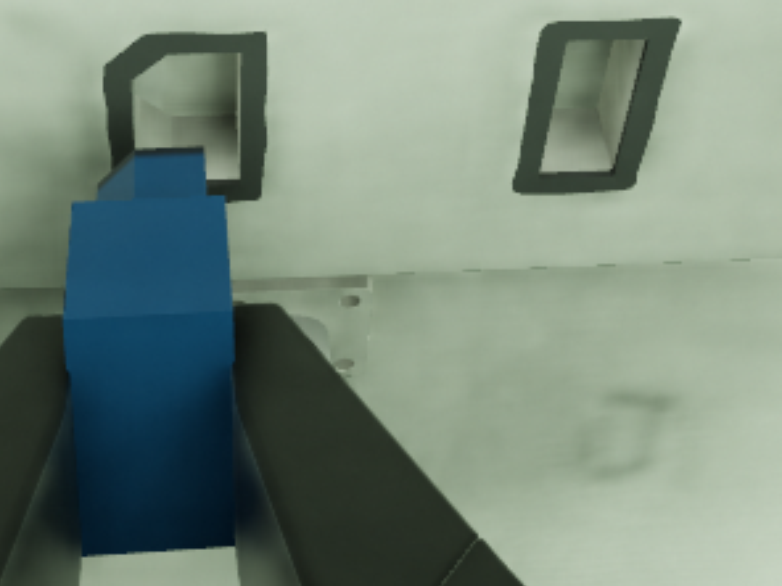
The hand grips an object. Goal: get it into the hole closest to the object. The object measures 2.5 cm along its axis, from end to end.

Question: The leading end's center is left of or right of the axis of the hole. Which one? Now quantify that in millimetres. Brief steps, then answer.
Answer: Leading end at (154, 238), hole at (187, 123)
Gap along the axis ≈ 12.9 mm
Pushed straight in, it lands at (153, 121)
Its miss has a component of 33.7 px left
Scale that way ≈ 11.32 px/mm
Offset = 33.7 / 11.32 = 3.0 mm
=> 3.0 mm left
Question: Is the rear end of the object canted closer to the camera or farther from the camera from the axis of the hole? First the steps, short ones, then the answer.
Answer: If it were straight, the object would be seen about 53° from end-on
It's seen about 33° from end-on
Its rear end leans 53 - 33 = 20° closer to the camera, so its leading end points farther from the camera
=> Closer
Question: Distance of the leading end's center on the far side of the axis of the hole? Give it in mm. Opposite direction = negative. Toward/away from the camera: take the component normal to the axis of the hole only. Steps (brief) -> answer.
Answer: Leading end at (154, 238), hole at (187, 123)
Gap along the axis ≈ 12.9 mm
Pushed straight in, it lands at (153, 121)
Its miss has a component of 2.1 px closer to the camera
Scale that way ≈ 7.32 px/mm
Offset = 2.1 / 7.32 = 0.3 mm
=> -0.3
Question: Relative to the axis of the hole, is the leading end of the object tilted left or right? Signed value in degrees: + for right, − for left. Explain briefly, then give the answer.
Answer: Leading end at (154, 238)
20 mm back along its center line: (154, 389)
If it were straight, that would be at (155, 452)
The difference has a component of 0.4 px right
At about 13.55 px/mm, that's 0.4 / 13.55 = 0.0 mm
Its rear end leans asin(0.0 / 20) = 0° that way
=> 0
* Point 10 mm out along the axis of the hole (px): (189, 212)
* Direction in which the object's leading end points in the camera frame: [-0.11, -0.43, 0.90]
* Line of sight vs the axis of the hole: 49°
